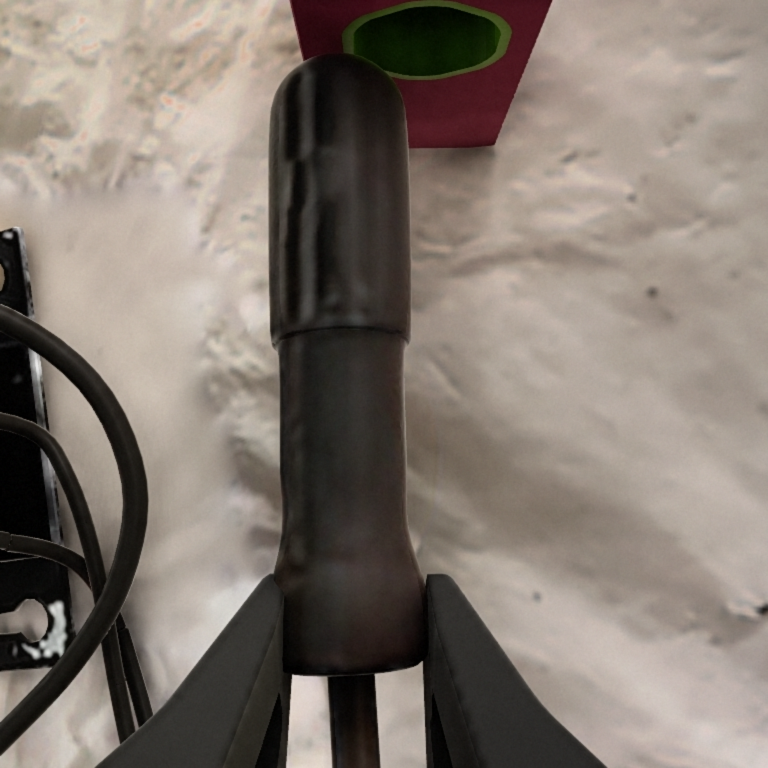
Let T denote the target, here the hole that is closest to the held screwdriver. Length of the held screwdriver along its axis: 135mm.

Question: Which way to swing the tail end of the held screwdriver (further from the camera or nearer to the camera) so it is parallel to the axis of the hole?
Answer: further
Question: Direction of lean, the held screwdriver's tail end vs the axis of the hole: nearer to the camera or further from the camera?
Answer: nearer
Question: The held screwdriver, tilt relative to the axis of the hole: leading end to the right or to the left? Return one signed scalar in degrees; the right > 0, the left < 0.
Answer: -1
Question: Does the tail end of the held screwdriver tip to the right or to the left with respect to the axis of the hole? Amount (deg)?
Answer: right, 1°
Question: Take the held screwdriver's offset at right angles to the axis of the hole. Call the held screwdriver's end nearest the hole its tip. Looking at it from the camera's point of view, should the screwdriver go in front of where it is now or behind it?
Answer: behind
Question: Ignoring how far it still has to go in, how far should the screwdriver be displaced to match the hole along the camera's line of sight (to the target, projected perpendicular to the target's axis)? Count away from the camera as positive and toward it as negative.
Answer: +0.8 mm
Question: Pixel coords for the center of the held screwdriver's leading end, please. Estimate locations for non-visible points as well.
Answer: (337, 71)
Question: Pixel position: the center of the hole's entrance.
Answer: (425, 44)
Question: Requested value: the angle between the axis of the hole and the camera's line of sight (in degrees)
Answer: 65°
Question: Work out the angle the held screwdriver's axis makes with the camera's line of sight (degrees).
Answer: 57°
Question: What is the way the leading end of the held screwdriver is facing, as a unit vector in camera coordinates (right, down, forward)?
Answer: [-0.04, -0.98, 0.21]
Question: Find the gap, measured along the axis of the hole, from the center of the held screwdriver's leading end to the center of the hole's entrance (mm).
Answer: 4.3 mm
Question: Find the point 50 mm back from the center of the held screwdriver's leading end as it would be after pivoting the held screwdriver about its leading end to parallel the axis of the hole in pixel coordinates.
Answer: (341, 407)
